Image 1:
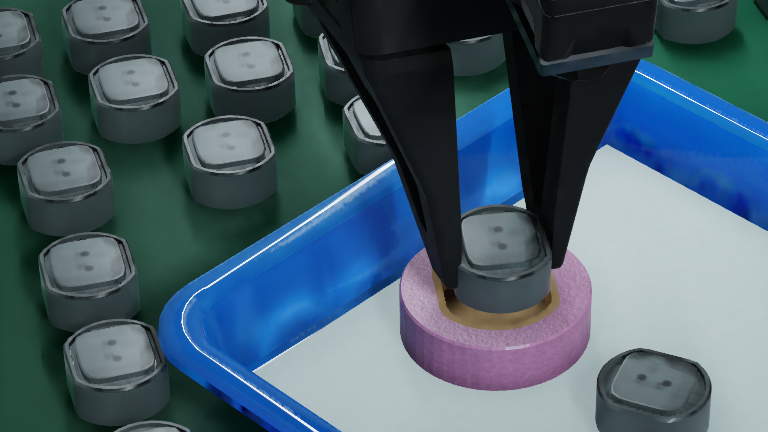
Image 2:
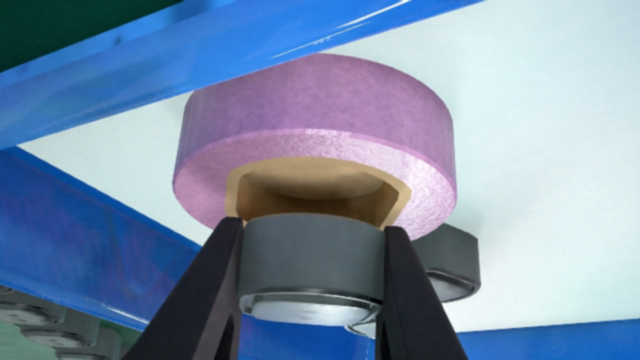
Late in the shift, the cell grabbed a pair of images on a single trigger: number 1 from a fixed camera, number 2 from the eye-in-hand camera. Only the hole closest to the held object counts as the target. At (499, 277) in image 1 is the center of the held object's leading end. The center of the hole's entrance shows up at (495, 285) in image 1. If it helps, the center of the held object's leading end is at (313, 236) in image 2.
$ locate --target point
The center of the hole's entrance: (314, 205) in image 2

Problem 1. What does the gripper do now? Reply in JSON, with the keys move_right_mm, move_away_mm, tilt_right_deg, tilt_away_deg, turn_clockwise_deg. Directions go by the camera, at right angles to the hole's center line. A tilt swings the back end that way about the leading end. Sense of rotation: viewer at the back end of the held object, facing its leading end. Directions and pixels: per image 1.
{"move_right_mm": -0.9, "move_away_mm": 2.6, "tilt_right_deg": -1, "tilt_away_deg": 5, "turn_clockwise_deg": 0}
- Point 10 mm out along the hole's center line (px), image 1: (495, 255)
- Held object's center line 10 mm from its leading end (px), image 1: (500, 249)
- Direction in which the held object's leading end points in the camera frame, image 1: [0.00, 0.74, 0.67]
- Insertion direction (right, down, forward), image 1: [0.02, 0.79, 0.61]
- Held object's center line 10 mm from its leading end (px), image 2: (309, 292)
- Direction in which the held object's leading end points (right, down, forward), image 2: [0.05, -0.93, 0.38]
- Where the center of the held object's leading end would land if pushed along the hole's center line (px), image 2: (314, 211)
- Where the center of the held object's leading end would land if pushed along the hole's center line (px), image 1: (498, 292)
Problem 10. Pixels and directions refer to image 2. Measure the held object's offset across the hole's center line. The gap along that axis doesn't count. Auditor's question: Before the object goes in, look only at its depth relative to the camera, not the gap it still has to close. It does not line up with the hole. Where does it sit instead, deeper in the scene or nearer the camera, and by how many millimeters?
Deeper in the scene, 2.7 mm
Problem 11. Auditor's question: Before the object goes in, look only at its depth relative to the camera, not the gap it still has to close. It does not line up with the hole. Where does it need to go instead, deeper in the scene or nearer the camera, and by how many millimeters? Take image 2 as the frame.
Nearer the camera, 2.7 mm
